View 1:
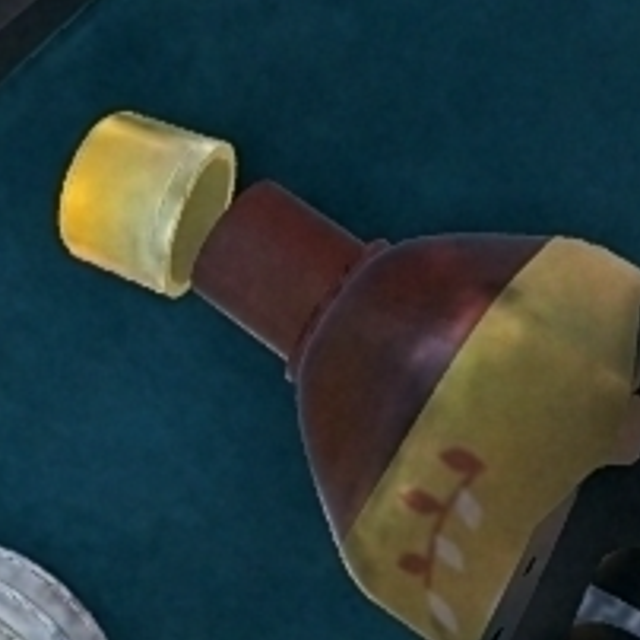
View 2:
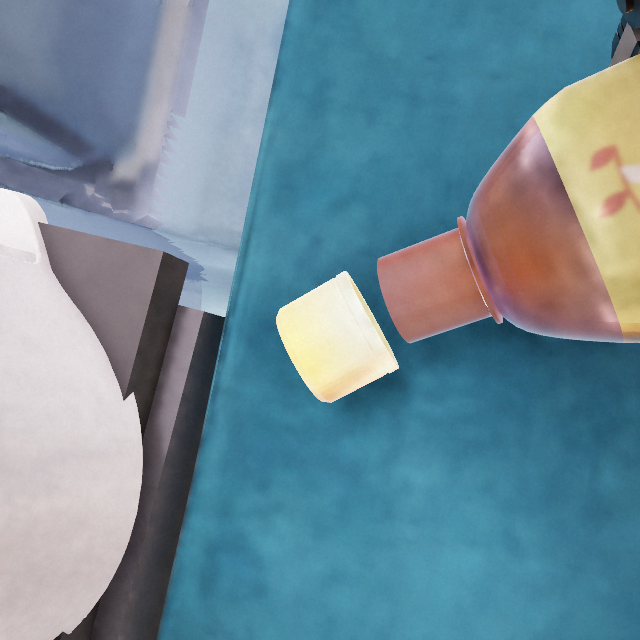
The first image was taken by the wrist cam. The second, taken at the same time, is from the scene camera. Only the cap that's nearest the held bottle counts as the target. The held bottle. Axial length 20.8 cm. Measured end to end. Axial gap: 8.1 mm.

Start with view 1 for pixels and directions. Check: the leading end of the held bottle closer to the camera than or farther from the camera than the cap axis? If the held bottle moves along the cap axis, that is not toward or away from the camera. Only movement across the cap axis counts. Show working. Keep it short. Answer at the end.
View 1: leading end at (234, 236), cap at (201, 221)
View 2: leading end at (395, 300), cap at (372, 319)
Let g be the gap along the axis, d the offset away from view 1's camera, and s the offset downward in view 1
s ≈ 0.6 mm
In view 1 it looks 6.7 mm out along the axis: 0.96 g + 0.29 d = 6.7
In view 2 it looks -1.5 mm across the axis (down is positive): 0.56 d + 0.83 s = -1.5
Solving: g = 8.1 mm, d = -3.6 mm
So: closer
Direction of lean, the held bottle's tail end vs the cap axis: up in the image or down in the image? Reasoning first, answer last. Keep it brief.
Leading end at (234, 236)
50 mm back along its center line: (461, 391)
If it were straight, that would be at (493, 329)
The difference has a component of 68.0 px down in the image
At about 5.78 px/mm, that's 68.0 / 5.78 = 11.8 mm
Its tail end leans asin(11.8 / 50) = 14° that way, so its leading end points up in the image
So: down
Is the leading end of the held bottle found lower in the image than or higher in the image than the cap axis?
lower
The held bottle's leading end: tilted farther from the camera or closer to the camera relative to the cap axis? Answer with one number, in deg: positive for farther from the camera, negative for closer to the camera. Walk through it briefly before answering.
If it were straight, the held bottle would be seen about 75° from end-on
It's seen about 70° from end-on
Its tail end leans 75 - 70 = 5° closer to the camera, so its leading end points farther from the camera
So: 5
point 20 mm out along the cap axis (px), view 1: (298, 256)
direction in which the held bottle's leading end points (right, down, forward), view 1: [-0.78, -0.51, 0.36]
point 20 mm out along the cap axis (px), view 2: (435, 284)
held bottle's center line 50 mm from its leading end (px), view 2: (579, 230)
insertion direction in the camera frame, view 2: [-0.87, 0.48, 0.12]
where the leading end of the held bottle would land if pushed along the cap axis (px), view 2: (369, 314)
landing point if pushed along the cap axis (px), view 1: (195, 222)
